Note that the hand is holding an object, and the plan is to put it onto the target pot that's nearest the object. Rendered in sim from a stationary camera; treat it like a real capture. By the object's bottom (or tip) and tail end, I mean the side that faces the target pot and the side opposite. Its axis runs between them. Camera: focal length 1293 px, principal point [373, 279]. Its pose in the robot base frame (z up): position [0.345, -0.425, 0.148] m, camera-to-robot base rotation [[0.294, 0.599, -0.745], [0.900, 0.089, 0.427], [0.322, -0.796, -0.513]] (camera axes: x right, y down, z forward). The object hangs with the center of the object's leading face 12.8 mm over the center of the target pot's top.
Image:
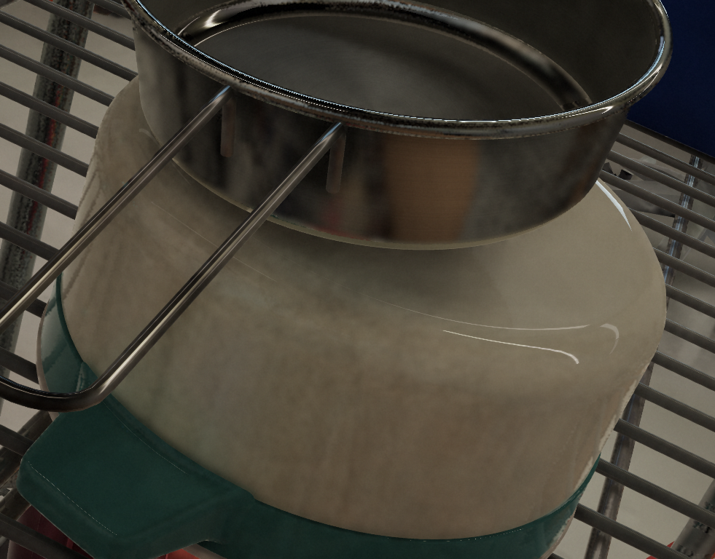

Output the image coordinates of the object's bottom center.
[373, 117]
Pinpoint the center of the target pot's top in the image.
[406, 171]
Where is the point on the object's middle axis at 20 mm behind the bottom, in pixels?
[389, 23]
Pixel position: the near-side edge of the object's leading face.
[325, 244]
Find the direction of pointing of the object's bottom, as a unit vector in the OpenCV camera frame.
[-0.15, 0.78, 0.61]
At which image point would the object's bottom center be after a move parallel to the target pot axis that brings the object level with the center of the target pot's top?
[352, 173]
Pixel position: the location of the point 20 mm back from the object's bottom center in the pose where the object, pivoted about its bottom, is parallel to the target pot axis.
[408, 23]
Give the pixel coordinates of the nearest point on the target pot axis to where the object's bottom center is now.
[428, 117]
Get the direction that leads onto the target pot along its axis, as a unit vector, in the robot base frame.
[0.00, 0.00, -1.00]
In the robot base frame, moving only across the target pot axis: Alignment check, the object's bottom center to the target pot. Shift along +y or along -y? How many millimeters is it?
+y, 13.3 mm
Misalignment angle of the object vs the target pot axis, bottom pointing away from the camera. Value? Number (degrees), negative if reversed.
+6.9
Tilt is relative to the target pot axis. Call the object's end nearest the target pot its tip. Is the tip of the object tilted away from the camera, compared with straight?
Yes
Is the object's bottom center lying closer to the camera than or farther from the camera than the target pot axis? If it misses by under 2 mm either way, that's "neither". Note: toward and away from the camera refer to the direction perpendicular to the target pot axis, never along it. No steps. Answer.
Closer
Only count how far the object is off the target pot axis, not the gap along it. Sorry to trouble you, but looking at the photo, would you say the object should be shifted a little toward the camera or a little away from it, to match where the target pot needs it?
away
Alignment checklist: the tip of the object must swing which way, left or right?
left
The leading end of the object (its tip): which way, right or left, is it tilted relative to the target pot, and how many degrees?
Right, 9.2°
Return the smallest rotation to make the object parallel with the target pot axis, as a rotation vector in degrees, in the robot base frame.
[-11, -2, 0]
